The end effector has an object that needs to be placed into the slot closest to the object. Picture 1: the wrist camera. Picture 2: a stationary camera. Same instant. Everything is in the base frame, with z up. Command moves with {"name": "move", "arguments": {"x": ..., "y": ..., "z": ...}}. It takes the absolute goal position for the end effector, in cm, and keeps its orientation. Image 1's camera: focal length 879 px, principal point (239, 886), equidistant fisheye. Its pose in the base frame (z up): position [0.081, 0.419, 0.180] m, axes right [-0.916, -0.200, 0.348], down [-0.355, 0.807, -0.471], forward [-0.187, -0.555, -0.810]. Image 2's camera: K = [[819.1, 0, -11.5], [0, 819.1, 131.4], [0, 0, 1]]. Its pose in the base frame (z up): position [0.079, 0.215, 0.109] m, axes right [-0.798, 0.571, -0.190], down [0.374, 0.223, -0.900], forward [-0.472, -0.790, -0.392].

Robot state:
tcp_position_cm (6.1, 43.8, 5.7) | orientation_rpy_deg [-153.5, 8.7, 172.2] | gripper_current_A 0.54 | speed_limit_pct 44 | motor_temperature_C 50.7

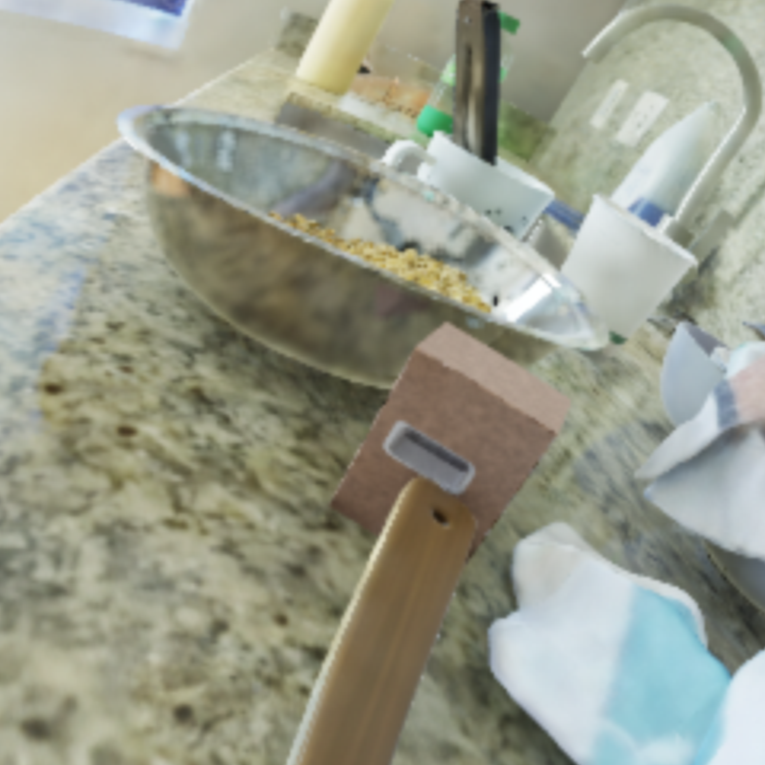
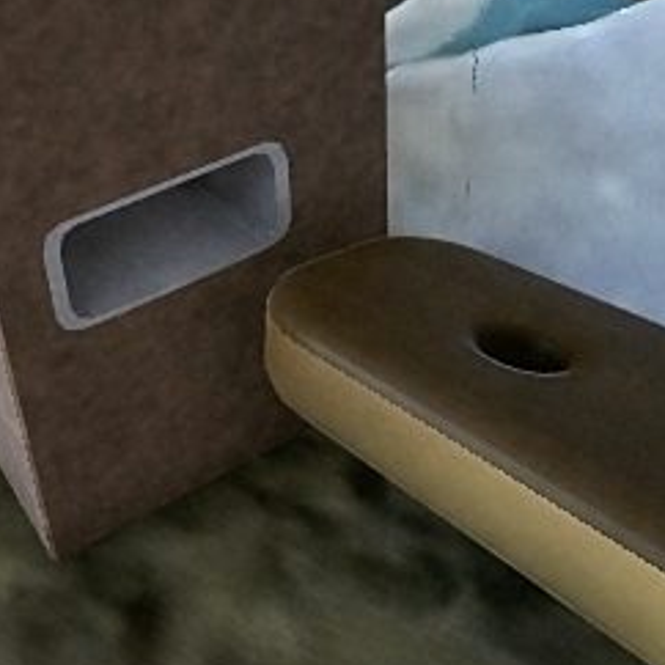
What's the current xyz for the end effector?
(6.1, 43.8, 5.7)
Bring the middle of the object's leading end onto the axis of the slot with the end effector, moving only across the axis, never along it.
{"name": "move", "arguments": {"x": 7.1, "y": 43.6, "z": 6.3}}
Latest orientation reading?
[-153.5, 8.7, 172.2]
